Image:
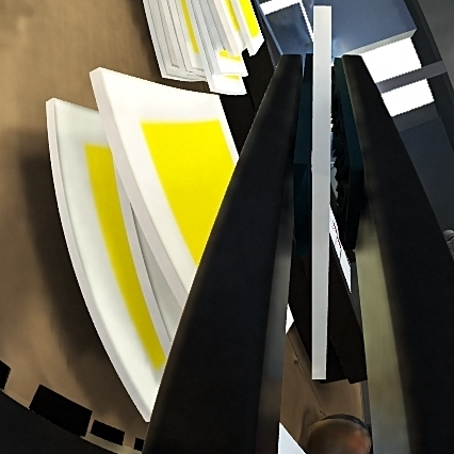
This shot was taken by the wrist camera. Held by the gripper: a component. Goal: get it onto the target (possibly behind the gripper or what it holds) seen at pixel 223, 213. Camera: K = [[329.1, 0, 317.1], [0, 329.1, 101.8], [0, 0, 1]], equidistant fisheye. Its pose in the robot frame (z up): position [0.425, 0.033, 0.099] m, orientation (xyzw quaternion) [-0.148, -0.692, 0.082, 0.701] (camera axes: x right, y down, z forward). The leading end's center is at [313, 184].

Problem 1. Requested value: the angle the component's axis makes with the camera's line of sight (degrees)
89

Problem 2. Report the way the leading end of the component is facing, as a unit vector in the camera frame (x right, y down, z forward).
[-1.00, -0.01, 0.00]

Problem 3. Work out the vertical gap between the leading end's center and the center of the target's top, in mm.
39

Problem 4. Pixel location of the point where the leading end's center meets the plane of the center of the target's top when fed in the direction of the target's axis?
[221, 211]

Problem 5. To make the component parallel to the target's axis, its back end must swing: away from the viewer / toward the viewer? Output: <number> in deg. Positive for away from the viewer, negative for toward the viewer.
-5

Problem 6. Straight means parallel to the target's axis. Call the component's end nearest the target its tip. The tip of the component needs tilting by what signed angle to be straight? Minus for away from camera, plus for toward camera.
-5°

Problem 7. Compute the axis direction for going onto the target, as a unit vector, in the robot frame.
[0.00, 0.00, -1.00]

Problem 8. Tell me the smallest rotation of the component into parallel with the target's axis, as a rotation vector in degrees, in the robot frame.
[19, -2, 0]

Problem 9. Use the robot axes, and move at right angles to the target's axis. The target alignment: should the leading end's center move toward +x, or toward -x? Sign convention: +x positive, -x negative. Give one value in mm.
-1

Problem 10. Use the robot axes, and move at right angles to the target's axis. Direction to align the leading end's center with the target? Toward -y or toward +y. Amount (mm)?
1 mm +y

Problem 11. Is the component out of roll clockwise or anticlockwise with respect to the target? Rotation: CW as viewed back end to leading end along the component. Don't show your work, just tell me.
anticlockwise

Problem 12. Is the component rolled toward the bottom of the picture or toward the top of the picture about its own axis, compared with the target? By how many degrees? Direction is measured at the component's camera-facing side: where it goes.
2 deg down
